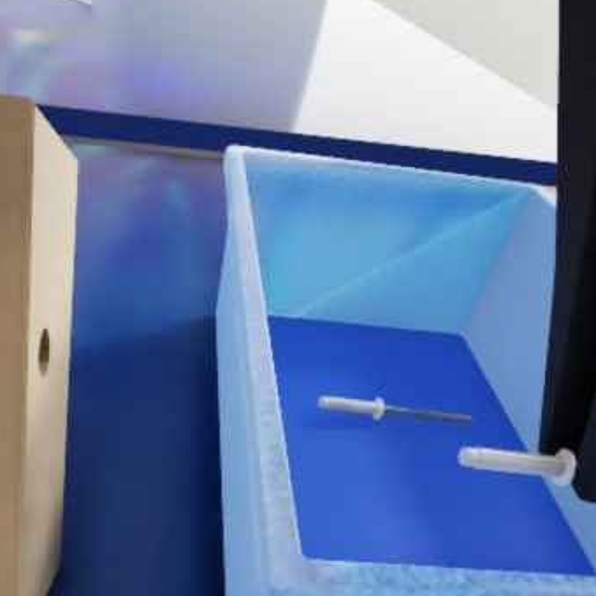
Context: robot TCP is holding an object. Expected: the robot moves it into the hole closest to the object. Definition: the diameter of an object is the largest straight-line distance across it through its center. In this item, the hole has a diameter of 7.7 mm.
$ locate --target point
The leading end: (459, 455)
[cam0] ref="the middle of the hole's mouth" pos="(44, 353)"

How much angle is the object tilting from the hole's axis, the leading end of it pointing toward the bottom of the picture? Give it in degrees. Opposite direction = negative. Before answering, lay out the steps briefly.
Leading end at (459, 455)
10 mm back along its center line: (518, 462)
If it were straight, that would be at (518, 461)
The difference has a component of 1.2 px toward the bottom of the picture
At about 6.22 px/mm, that's 1.2 / 6.22 = 0.2 mm
Its tail end leans asin(0.2 / 10) = 1° that way, so its leading end points toward the top of the picture
Answer: -1
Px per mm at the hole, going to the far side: 1.5
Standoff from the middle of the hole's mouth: 65.9 mm
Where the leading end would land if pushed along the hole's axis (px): (37, 417)
